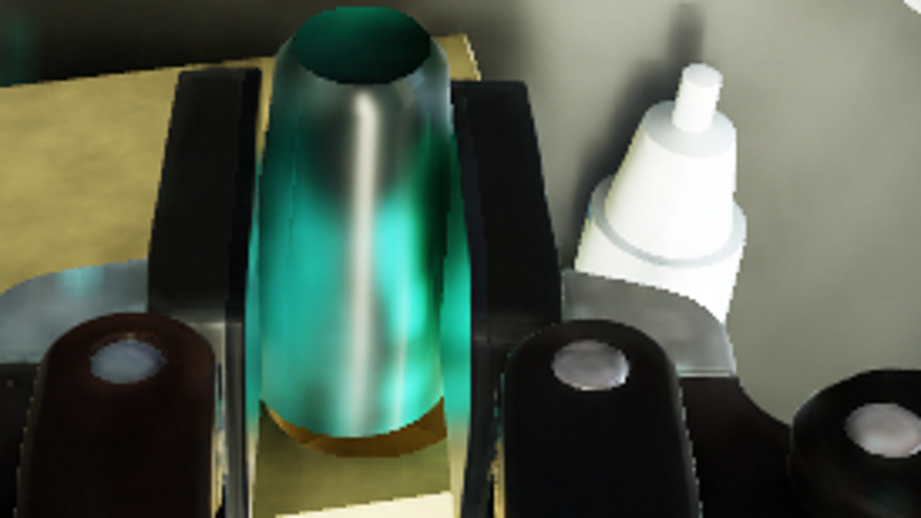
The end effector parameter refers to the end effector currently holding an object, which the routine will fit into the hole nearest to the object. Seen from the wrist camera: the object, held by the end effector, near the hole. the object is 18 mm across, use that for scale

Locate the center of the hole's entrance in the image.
(371, 377)
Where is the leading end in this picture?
(351, 361)
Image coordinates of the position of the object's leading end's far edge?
(348, 292)
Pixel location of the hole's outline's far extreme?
(368, 301)
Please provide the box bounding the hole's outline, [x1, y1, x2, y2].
[261, 302, 482, 458]
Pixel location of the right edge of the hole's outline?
(482, 372)
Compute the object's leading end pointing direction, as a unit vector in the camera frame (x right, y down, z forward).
[-0.01, 0.86, 0.51]
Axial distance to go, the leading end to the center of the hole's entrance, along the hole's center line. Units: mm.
2 mm
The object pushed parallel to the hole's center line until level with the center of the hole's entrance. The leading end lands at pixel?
(351, 377)
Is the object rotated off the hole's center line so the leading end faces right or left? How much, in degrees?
left, 2 degrees
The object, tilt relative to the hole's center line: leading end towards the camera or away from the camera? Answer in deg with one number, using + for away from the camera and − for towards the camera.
0
